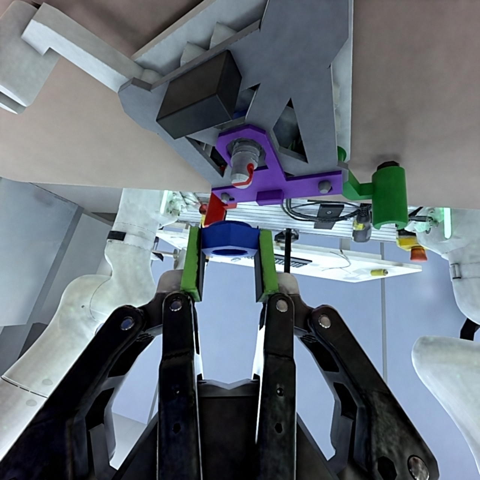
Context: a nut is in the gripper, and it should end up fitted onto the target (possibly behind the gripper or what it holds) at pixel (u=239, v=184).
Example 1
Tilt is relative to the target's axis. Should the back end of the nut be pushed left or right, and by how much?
Left, 10°
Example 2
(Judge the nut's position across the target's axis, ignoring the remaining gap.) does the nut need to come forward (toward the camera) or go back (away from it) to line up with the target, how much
back, 9 mm
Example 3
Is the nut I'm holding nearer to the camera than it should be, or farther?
It's nearer than it should be.
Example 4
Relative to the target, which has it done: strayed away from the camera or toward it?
toward
